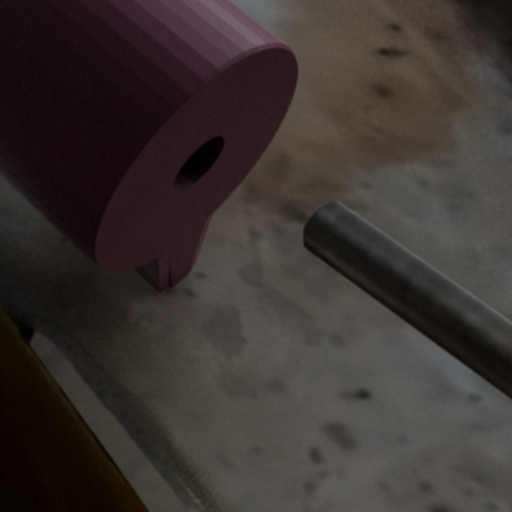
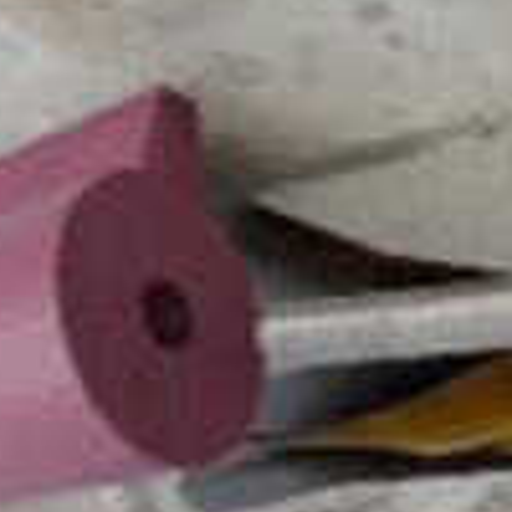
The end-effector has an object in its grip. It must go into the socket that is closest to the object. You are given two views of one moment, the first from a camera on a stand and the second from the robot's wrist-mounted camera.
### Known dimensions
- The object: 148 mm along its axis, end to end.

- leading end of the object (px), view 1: (315, 219)
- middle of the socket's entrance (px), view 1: (199, 163)
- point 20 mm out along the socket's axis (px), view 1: (305, 255)
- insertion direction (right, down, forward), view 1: [-0.66, -0.61, 0.43]
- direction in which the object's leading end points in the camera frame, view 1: [-0.63, -0.54, 0.56]
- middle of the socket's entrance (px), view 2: (167, 315)
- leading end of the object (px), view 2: (270, 336)
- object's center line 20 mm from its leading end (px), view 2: (402, 325)
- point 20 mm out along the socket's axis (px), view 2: (278, 280)
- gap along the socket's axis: 19.5 mm
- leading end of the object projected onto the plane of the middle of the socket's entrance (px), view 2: (161, 367)
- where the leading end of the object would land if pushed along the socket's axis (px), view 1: (208, 129)

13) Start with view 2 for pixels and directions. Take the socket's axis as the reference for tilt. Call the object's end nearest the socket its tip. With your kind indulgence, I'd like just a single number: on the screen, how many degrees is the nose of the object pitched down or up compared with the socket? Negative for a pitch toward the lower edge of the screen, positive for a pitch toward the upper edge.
+8.7°

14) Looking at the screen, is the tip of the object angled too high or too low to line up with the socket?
Too high

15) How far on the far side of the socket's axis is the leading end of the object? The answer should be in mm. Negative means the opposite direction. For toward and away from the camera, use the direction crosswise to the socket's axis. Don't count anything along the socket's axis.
-4.4

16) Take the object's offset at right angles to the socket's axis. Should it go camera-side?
No.

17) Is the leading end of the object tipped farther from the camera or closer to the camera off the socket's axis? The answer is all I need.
farther

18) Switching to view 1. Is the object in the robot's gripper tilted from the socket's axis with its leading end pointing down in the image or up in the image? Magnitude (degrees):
2.6 degrees down

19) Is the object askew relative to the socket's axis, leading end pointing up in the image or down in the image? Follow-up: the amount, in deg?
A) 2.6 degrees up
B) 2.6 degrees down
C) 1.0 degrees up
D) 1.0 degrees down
B

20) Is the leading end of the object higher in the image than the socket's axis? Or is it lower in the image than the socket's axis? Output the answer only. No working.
higher

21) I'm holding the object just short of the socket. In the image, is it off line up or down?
up
